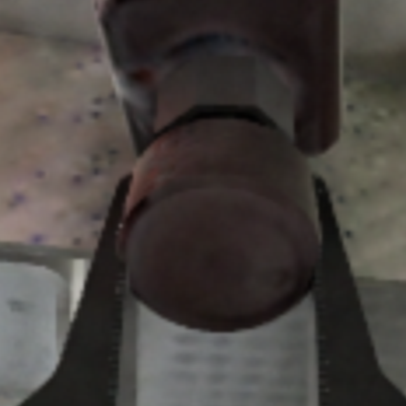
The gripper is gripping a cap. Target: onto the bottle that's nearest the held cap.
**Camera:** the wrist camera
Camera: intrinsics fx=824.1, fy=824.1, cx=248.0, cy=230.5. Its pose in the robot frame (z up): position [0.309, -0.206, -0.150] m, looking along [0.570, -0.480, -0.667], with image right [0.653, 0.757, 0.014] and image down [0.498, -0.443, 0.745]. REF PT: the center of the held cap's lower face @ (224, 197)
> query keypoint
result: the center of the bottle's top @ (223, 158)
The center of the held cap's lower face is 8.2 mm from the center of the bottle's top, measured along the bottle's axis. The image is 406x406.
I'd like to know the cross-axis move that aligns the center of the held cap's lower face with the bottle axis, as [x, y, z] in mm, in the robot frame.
[-0.2, -0.1, 0.0]
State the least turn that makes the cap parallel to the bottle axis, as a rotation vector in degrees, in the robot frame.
[6, 8, 0]
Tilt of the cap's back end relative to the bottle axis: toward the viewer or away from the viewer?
toward
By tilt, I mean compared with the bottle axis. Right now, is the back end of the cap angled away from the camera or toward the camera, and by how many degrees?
Toward the camera, 10 degrees
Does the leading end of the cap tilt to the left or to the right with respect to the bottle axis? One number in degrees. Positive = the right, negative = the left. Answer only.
1
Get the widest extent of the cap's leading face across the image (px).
187
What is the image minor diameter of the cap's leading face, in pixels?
152
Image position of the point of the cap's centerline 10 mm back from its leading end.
(222, 240)
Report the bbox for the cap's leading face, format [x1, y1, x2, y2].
[131, 115, 317, 268]
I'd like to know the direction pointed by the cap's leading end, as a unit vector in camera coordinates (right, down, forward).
[0.01, -0.62, 0.78]
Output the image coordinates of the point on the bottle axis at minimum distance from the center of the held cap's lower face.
(223, 196)
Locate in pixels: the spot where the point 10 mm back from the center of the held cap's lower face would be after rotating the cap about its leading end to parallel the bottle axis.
(223, 249)
